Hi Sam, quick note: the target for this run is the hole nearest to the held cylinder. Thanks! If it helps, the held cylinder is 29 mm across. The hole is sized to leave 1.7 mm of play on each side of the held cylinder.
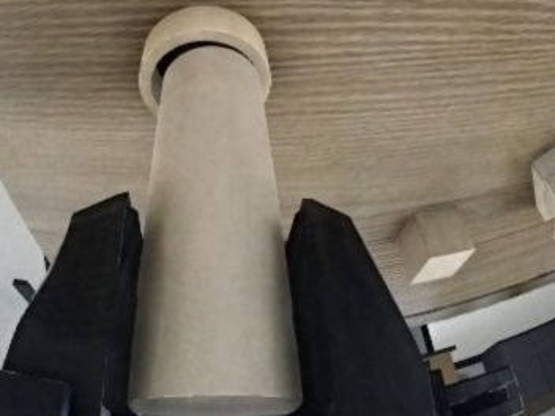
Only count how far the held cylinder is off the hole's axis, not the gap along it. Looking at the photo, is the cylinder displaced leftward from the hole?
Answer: No
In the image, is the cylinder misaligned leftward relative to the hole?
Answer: No
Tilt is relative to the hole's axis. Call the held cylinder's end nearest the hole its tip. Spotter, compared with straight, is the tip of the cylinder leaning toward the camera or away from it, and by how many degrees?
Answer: Away from the camera, 2°
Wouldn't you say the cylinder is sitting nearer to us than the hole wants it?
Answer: Yes
